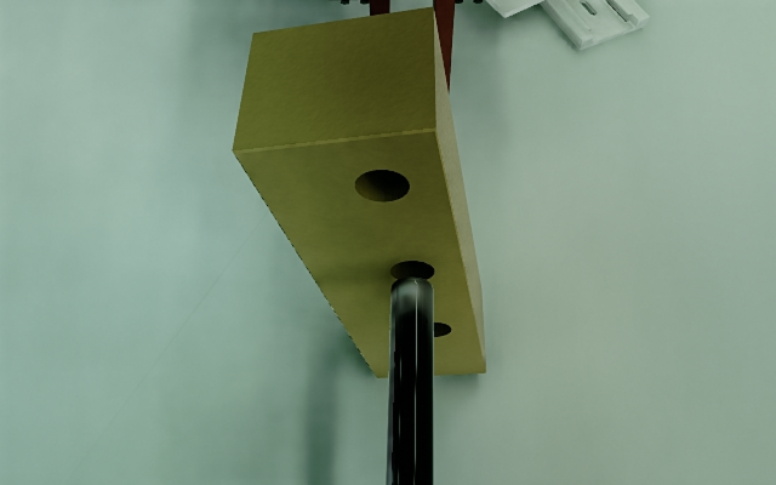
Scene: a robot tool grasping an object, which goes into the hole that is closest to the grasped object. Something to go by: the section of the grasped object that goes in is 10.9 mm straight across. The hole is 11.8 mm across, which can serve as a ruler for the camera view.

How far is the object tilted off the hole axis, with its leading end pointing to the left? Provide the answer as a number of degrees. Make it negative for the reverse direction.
-1

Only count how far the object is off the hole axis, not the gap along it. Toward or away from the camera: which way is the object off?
Toward the camera

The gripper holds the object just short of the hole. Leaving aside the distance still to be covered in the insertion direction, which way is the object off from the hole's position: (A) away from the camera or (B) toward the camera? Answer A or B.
B

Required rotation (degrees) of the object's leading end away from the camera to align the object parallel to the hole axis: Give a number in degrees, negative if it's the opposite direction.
+5

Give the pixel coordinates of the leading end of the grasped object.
(412, 282)

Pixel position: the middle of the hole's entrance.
(412, 271)

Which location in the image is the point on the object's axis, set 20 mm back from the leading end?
(411, 357)

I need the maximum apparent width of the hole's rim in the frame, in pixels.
45 px

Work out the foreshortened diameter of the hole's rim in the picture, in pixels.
21 px

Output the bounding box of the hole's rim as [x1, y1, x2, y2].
[390, 260, 434, 282]

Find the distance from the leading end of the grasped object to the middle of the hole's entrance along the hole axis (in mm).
4 mm

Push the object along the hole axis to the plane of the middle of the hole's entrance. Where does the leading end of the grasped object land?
(412, 268)
